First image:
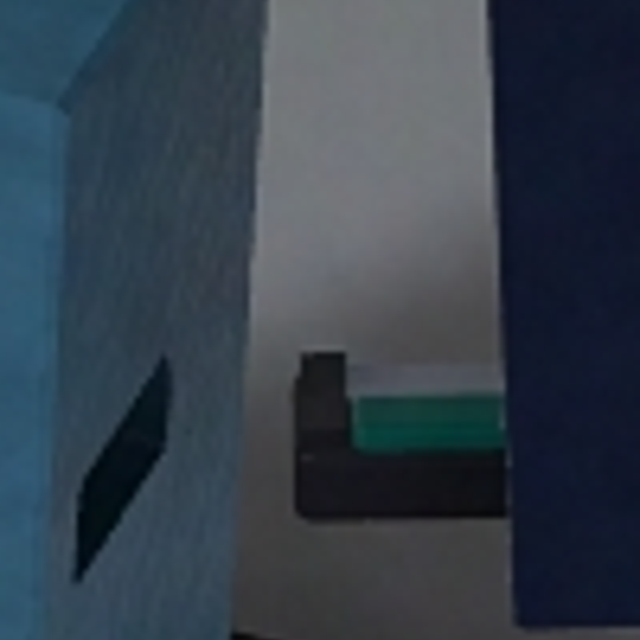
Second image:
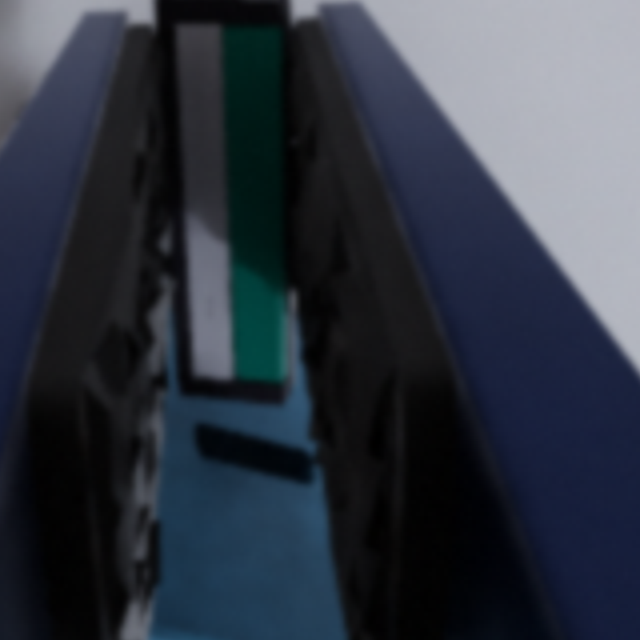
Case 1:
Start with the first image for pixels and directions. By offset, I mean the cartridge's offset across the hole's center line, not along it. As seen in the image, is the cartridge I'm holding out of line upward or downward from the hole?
upward

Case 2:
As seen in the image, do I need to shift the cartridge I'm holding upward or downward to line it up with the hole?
downward

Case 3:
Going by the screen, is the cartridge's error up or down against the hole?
The error is up on the screen.

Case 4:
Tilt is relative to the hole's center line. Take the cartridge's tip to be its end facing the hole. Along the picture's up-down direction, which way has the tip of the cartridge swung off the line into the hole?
Downward

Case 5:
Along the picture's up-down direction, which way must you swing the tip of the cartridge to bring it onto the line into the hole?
Upward

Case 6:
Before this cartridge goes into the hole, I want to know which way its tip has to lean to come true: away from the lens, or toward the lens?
Away from the lens

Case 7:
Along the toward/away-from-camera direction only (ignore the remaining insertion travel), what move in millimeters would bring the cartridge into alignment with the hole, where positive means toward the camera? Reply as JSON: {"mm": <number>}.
{"mm": 2.9}
